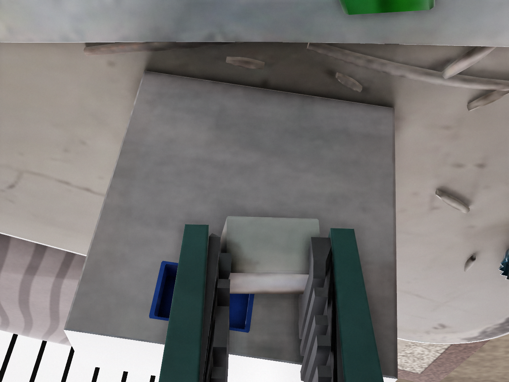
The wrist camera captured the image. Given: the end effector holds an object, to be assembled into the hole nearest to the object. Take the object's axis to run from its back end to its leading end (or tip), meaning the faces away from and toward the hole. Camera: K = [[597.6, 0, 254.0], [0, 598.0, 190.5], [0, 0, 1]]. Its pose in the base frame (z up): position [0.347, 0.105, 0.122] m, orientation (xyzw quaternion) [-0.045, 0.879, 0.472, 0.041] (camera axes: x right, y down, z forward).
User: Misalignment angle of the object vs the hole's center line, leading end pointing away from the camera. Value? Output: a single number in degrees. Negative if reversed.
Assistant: 3
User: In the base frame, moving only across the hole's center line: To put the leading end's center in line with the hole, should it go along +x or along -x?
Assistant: +x
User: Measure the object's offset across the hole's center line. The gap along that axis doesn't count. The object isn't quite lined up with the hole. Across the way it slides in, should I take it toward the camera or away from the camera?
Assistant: away
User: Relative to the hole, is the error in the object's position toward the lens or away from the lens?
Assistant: Toward the lens
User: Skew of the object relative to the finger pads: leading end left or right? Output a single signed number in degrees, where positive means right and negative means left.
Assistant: -2
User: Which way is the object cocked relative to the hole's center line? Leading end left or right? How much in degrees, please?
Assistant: right, 1°
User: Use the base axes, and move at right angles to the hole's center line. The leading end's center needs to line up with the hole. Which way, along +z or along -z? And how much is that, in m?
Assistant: -z, 0.0014 m
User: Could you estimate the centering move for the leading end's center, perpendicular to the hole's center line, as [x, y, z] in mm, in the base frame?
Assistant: [11.9, -0.5, -1.4]
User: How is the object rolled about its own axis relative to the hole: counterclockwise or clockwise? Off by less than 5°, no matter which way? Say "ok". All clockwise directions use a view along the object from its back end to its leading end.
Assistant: counterclockwise
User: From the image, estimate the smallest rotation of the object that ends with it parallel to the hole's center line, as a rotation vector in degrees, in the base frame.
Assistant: [3, 0, -1]
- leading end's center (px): [266, 267]
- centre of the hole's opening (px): [204, 295]
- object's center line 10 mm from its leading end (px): [271, 244]
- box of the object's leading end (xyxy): [218, 240, 316, 294]
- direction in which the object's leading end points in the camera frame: [-0.07, 0.50, 0.86]
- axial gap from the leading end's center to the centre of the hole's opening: 0.0211 m
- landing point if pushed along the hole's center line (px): [257, 309]
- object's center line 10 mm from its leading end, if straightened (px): [272, 242]
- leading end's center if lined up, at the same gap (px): [205, 251]
